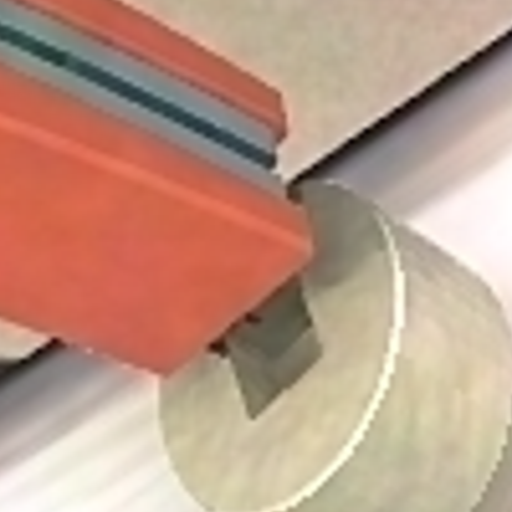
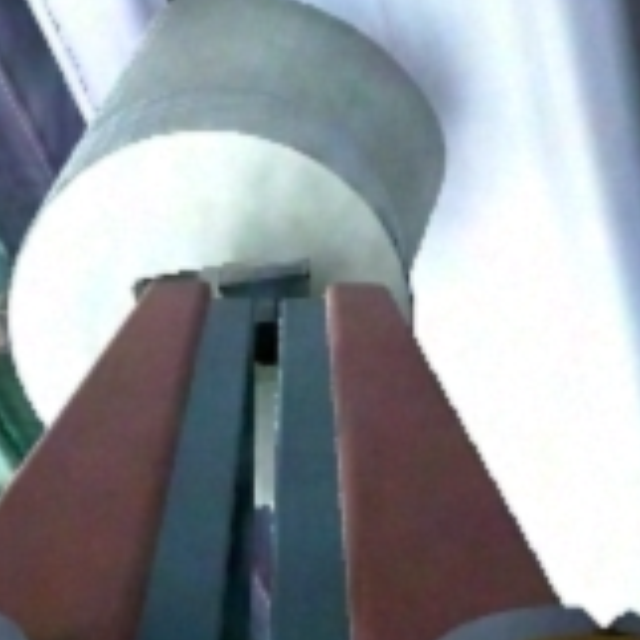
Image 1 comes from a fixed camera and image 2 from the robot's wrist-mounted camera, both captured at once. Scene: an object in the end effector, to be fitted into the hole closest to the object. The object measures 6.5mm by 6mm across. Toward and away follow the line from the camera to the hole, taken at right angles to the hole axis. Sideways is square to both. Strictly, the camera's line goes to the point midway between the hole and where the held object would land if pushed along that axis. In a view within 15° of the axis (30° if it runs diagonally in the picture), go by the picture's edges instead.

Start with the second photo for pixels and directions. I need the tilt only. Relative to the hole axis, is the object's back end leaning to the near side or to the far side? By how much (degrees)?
2 degrees to the near side
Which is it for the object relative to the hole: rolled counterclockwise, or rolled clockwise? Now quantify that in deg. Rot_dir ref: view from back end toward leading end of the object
1 degree clockwise
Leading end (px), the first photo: [235, 312]
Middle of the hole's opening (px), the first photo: [271, 344]
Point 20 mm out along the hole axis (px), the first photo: [100, 249]
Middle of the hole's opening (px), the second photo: [211, 330]
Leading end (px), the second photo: [270, 299]
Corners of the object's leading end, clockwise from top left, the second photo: [220, 271], [308, 257], [320, 326], [233, 340]
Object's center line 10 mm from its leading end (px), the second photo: [268, 340]
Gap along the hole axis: 1 mm
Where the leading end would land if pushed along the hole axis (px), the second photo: [270, 294]
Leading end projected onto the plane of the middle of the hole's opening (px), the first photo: [243, 317]
